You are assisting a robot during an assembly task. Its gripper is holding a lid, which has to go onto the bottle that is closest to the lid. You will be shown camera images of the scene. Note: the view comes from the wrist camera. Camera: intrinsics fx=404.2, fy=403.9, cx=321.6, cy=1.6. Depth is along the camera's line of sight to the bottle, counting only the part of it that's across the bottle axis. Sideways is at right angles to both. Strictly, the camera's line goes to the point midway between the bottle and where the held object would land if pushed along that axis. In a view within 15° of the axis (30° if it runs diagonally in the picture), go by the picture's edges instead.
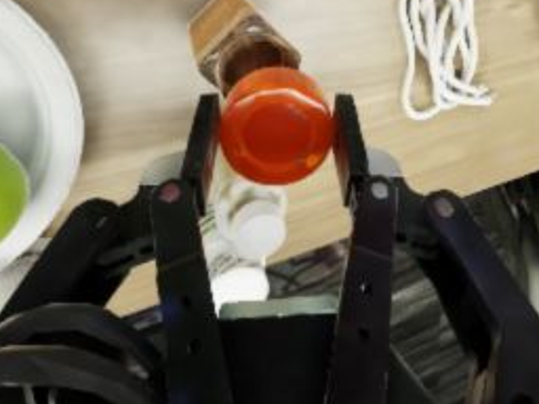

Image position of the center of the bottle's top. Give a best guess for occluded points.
(261, 79)
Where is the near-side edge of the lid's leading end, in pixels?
(253, 71)
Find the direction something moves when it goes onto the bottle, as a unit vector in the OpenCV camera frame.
[-0.35, -0.21, 0.91]
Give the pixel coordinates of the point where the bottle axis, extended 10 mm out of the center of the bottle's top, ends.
(266, 88)
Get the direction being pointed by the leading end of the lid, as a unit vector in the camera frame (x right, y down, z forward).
[-0.13, -0.21, 0.97]
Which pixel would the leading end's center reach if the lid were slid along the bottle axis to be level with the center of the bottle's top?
(264, 93)
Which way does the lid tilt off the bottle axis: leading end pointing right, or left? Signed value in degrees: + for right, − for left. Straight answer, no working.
12
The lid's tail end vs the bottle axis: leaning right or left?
Left
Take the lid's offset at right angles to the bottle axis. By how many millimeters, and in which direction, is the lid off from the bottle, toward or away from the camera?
6.9 mm away from the camera
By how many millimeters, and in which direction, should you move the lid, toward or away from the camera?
6.9 mm toward the camera
